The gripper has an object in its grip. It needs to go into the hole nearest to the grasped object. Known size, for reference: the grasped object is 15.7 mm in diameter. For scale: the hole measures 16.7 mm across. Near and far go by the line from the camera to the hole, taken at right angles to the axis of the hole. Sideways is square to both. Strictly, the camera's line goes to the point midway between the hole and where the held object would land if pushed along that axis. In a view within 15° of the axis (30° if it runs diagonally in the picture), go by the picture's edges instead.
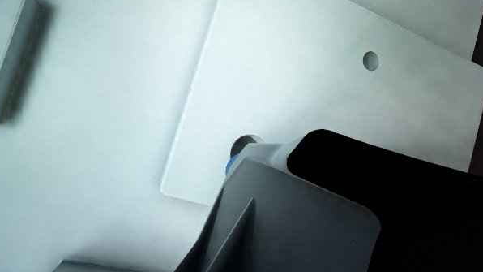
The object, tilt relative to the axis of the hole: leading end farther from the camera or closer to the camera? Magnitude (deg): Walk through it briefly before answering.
If it were straight, the object would be seen about 16° from end-on
It's seen about 17° from end-on
Its tail end leans 17 - 16 = 1° farther from the camera, so its leading end points closer to the camera
So: closer, 1 degree
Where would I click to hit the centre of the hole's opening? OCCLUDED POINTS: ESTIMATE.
(250,154)
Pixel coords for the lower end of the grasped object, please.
(244,171)
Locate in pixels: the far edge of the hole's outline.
(267,162)
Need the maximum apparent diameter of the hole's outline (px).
40 px
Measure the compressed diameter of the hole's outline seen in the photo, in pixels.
38 px
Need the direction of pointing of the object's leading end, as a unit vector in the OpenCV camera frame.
[-0.25, 0.05, 0.97]
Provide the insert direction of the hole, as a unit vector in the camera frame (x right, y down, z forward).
[-0.22, -0.01, 0.98]
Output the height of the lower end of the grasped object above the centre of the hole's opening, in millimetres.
1.2 mm
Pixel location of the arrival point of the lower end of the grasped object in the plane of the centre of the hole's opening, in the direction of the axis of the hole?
(243,171)
